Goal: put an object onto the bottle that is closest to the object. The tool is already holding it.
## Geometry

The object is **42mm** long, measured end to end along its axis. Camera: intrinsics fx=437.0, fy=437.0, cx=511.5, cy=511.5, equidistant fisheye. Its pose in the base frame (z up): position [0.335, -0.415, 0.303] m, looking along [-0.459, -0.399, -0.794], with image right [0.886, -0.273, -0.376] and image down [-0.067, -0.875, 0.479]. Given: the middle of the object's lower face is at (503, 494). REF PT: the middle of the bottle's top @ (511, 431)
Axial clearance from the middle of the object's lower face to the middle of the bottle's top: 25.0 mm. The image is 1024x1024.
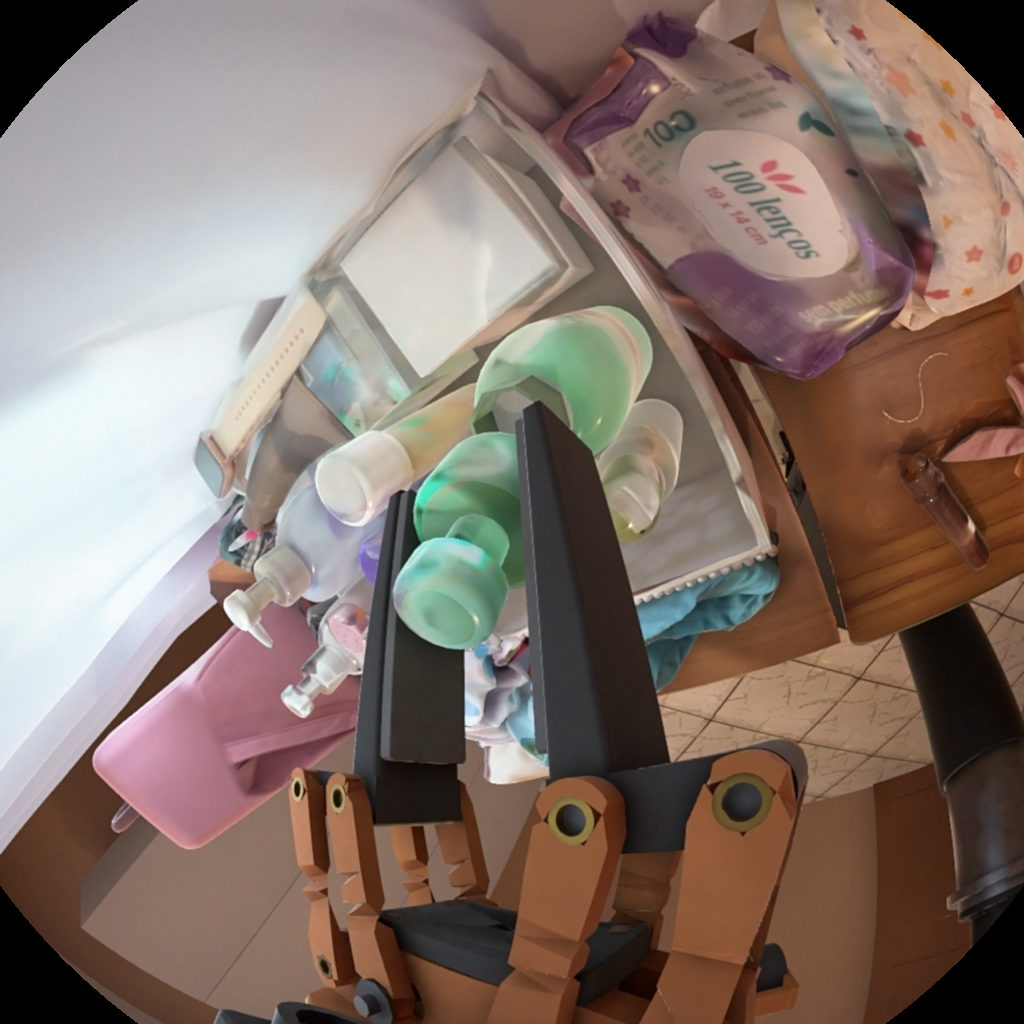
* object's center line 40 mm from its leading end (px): (442, 610)
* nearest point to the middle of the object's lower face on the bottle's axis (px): (473, 464)
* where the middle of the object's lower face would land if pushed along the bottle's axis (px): (537, 456)
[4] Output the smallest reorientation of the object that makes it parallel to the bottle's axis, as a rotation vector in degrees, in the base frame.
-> [-5, -6, 0]
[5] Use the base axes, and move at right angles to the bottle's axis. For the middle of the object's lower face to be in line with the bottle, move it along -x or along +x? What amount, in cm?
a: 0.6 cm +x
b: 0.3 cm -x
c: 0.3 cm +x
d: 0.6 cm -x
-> d
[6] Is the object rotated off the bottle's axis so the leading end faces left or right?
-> left
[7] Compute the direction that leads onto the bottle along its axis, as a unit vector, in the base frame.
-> [0.00, 0.00, -1.00]
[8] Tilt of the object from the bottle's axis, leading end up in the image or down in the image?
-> up
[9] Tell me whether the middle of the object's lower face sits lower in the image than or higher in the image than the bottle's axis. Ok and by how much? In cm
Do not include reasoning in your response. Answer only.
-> lower, 0.7 cm
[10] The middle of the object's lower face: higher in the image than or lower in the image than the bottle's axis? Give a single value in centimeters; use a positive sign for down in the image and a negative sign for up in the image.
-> +0.7
